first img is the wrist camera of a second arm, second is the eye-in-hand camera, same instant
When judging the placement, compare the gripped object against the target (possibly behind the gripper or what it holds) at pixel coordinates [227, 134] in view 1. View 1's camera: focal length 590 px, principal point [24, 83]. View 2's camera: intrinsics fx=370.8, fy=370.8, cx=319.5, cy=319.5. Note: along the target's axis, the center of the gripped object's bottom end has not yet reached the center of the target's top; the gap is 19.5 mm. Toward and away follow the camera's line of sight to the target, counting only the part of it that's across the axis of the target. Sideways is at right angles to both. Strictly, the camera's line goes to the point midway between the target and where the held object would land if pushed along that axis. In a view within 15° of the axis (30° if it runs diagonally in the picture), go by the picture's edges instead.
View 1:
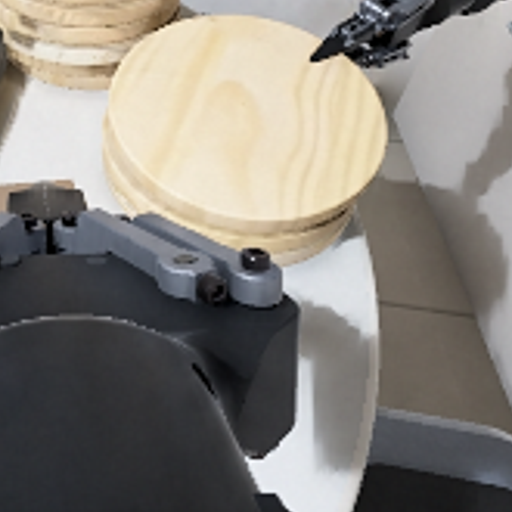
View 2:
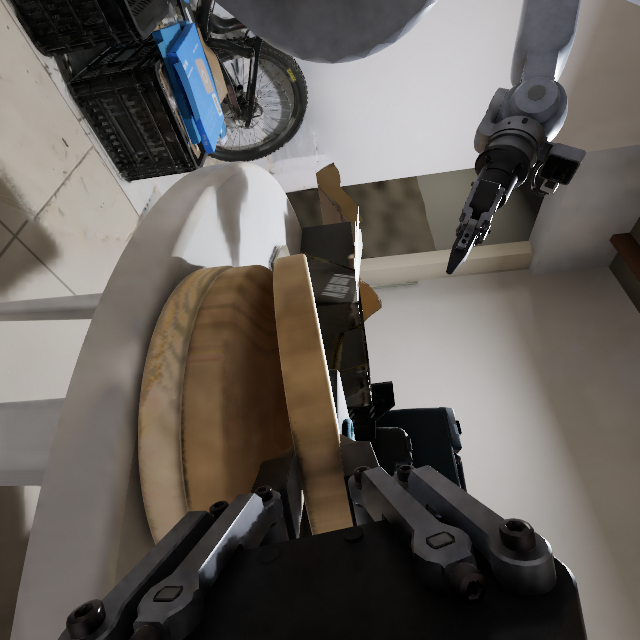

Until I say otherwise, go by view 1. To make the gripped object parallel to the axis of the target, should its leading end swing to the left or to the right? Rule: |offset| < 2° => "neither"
neither
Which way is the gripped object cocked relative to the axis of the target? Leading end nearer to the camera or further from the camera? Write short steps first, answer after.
If it were straight, the gripped object would be seen about 49° from end-on
It's seen about 40° from end-on
Its tail end leans 49 - 40 = 9° nearer to the camera, so its leading end points further from the camera
Answer: further
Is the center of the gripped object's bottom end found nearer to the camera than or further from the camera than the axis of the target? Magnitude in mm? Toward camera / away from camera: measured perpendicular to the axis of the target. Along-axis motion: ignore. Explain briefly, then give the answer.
View 1: leading end at [237, 116], target at [227, 134]
View 2: leading end at [306, 407], target at [280, 410]
Let g be the gap along the axis, d the offset away from view 1's camera, and s the offset to the right in view 1
s ≈ 4.2 mm
In view 1 it looks 15.7 mm out along the axis: 0.74 g + 0.67 d = 15.7
In view 2 it looks 17.8 mm out along the axis: 0.97 g - 0.16 d - 0.2 s = 17.8
Solving: g = 19.5 mm, d = 1.9 mm
Answer: further, 1.9 mm
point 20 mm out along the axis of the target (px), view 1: [231, 116]
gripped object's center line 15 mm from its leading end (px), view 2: [327, 403]
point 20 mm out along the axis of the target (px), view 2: [307, 409]
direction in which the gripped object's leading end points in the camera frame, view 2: [-0.98, 0.19, 0.00]
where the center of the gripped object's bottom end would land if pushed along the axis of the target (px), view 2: [278, 409]
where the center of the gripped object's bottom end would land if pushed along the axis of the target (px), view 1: [232, 134]
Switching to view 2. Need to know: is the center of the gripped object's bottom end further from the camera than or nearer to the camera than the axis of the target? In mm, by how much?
Unclear from this view: somewhere between 8.0 mm nearer and 4.0 mm further. A closer look or another angle would help.
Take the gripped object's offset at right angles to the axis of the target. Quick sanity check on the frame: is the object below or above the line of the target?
Above
